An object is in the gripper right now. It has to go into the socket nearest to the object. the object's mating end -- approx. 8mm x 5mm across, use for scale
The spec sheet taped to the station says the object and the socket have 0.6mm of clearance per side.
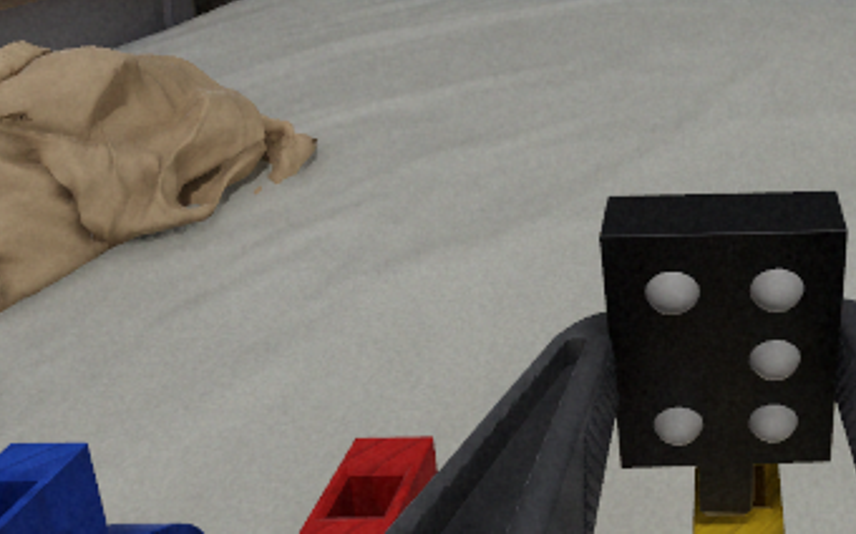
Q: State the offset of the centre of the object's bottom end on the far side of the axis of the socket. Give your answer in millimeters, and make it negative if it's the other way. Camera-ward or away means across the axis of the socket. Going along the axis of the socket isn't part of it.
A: -4.3
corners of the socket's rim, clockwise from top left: (707, 459), (766, 458), (770, 504), (706, 505)
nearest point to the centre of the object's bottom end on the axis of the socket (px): (737, 474)
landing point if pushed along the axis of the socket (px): (726, 510)
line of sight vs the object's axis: 27.6 degrees
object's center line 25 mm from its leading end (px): (725, 391)
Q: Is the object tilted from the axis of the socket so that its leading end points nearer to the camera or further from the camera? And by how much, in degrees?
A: further, 8.9 degrees
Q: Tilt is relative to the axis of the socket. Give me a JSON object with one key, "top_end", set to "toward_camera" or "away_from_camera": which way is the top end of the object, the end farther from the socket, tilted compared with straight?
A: {"top_end": "toward_camera"}
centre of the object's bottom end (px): (726, 504)
